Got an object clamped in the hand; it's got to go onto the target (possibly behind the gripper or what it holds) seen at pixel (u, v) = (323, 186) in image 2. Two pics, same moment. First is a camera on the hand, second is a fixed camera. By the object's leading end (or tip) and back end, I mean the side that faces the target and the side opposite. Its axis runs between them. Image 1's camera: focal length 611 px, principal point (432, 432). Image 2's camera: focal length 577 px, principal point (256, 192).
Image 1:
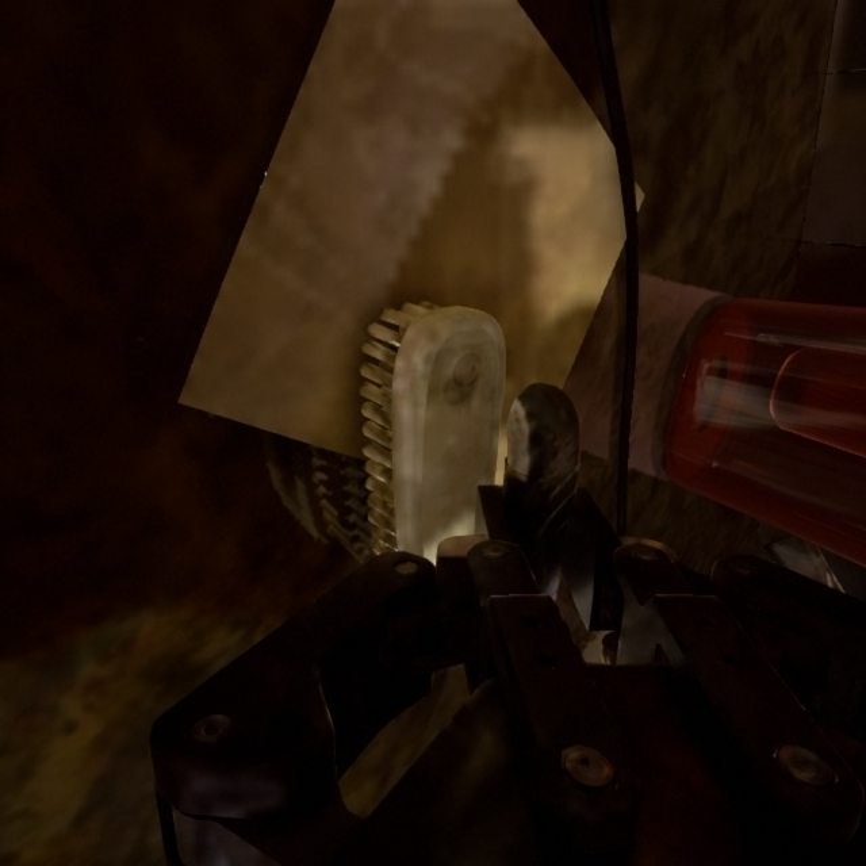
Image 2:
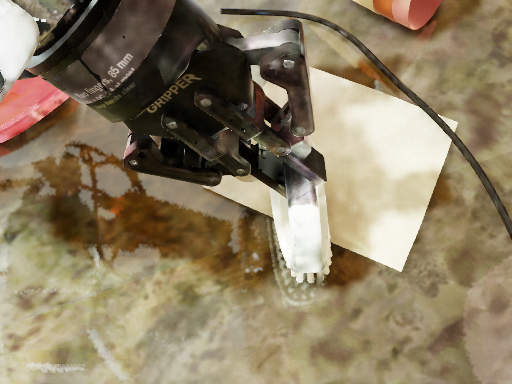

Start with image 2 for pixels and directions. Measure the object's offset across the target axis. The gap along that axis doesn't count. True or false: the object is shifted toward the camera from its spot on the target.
True

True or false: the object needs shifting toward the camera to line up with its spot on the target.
False

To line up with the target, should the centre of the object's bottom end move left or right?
Right

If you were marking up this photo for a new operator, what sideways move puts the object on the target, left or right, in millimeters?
Right, 13 mm

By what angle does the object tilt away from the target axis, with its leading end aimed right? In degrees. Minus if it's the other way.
1

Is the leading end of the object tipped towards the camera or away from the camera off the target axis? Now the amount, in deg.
0°

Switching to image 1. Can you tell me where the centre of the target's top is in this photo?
(445, 365)

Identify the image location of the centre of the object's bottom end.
(407, 453)

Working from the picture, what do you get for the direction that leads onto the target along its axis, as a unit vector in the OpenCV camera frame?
[-0.67, -0.31, 0.67]

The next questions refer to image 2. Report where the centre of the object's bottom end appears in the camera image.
(301, 216)

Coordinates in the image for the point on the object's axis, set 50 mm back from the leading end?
(304, 179)

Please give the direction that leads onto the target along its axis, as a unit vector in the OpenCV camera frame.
[0.01, 0.52, 0.86]

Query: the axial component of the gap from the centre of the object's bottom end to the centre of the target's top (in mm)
3 mm

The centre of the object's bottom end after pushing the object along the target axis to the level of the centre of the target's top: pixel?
(301, 219)

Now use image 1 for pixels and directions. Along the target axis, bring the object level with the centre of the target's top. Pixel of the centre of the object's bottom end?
(401, 450)

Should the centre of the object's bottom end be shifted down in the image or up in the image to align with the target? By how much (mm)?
Up, 33 mm

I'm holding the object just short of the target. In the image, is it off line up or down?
down
